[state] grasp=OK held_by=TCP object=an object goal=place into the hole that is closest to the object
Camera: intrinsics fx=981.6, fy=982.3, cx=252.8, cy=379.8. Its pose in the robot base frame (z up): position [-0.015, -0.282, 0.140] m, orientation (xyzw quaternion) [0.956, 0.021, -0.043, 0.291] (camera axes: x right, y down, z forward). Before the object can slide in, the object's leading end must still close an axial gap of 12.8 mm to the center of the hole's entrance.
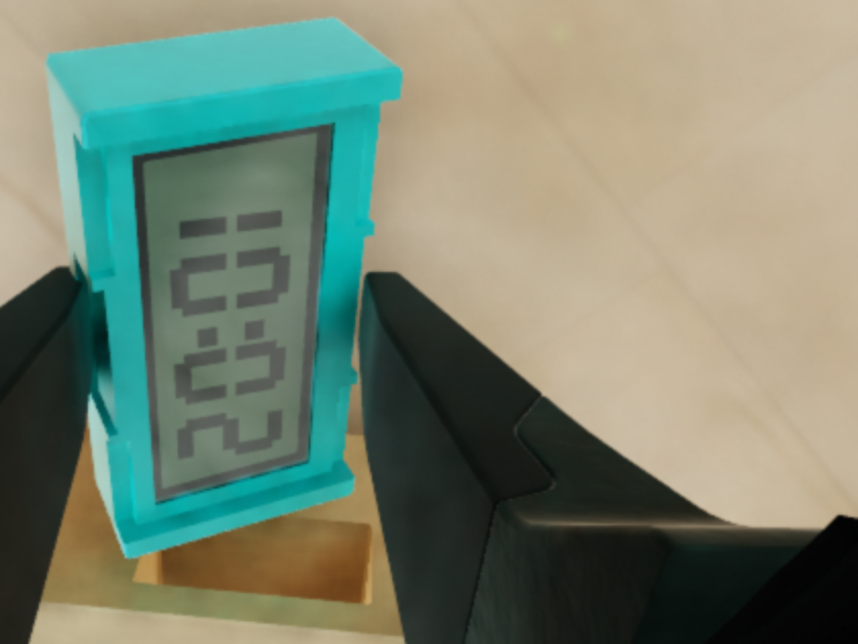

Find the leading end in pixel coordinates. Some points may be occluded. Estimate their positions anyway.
(223, 487)
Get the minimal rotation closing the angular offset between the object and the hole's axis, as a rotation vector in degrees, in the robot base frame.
[-6, 0, 1]
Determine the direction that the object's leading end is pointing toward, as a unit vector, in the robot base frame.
[-0.01, -0.99, -0.10]
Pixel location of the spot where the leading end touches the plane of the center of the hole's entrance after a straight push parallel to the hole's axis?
(223, 553)
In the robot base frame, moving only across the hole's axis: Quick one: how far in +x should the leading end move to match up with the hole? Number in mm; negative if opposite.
5.0
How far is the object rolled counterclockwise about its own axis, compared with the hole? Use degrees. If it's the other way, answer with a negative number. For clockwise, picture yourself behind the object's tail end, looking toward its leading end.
28
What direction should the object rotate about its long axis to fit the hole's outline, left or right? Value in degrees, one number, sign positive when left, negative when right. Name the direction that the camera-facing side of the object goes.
28
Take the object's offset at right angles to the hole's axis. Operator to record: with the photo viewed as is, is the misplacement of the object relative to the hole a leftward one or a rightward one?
Leftward
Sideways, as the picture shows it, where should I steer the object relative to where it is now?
Further right
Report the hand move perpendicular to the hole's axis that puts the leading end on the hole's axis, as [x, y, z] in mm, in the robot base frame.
[5.0, 0.0, -0.9]
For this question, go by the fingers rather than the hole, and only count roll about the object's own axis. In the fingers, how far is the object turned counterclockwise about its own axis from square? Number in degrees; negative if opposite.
22
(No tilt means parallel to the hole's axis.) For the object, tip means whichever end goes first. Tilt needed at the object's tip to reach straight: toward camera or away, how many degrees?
Toward, 6°
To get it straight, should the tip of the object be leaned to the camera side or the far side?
Lean it 6° to the camera side.
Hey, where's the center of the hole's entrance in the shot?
(257, 551)
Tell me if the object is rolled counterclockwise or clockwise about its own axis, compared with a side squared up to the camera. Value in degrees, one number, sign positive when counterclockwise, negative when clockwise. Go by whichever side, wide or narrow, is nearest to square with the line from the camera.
20
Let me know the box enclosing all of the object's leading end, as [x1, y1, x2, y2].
[93, 423, 354, 561]
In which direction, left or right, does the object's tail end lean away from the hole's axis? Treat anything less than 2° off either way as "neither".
neither
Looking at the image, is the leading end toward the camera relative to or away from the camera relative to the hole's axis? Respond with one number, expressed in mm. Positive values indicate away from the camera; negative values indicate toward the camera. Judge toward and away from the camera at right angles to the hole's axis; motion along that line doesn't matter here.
-0.4
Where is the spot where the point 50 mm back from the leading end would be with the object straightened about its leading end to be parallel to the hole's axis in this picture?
(222, 149)
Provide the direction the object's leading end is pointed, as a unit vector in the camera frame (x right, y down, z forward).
[-0.02, 0.77, 0.64]
